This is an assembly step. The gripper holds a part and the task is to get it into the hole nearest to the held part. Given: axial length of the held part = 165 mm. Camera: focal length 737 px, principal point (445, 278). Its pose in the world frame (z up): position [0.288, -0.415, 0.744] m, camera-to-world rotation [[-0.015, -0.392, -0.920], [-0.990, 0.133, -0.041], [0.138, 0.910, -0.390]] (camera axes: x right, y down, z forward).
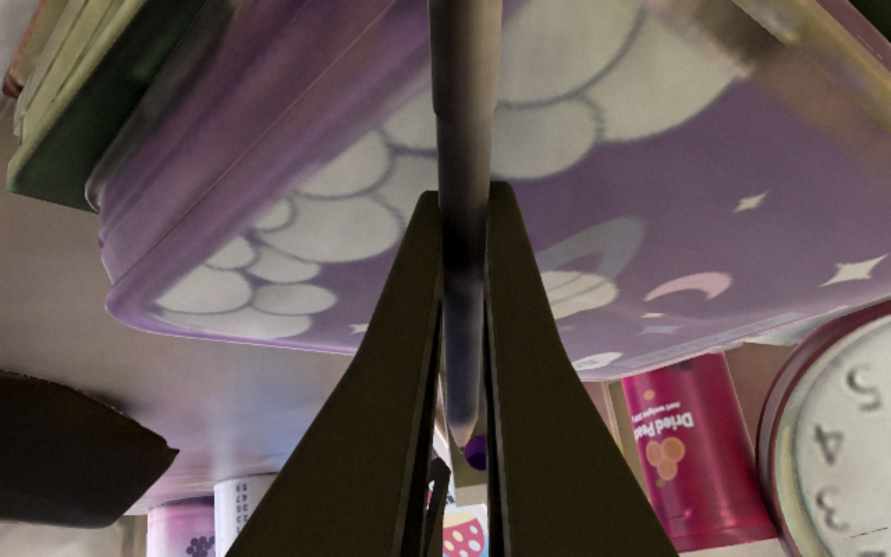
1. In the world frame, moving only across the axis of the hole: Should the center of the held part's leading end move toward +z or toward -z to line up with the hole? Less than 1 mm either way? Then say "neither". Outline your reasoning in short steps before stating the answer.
Move to the right ≈ 5.3 mm, along [0.00, -0.99, 0.14]
Move toward the bottom of the picture ≈ -0.3 mm, along [0.00, 0.14, 0.99]
z: 5.3 × 0.14 + -0.3 × 0.99 = 0.4 mm
=> neither

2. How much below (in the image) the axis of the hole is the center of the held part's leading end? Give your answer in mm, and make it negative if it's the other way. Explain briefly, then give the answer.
Leading end at (461, 451), hole at (482, 452)
Gap along the axis ≈ 3.2 mm
Pushed straight in, it lands at (461, 453)
Its miss has a component of 1.1 px toward the bottom of the picture
Scale that way ≈ 3.95 px/mm
Offset = 1.1 / 3.95 = 0.3 mm
=> 0.3

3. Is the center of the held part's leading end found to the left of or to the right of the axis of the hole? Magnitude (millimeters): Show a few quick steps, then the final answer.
Leading end at (461, 451), hole at (482, 452)
Gap along the axis ≈ 3.2 mm
Pushed straight in, it lands at (461, 453)
Its miss has a component of 20.7 px to the left
Scale that way ≈ 3.9 px/mm
Offset = 20.7 / 3.9 = 5.3 mm
=> 5.3 mm left

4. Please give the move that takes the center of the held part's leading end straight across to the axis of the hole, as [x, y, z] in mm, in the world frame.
[0.0, -5.3, 0.5]

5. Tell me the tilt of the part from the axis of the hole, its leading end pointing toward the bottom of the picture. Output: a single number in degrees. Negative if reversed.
11

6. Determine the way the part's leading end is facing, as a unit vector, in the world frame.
[-0.98, 0.02, 0.19]
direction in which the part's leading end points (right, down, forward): [0.02, 0.56, 0.83]
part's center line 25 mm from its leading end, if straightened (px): (461, 431)
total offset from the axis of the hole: 5.3 mm
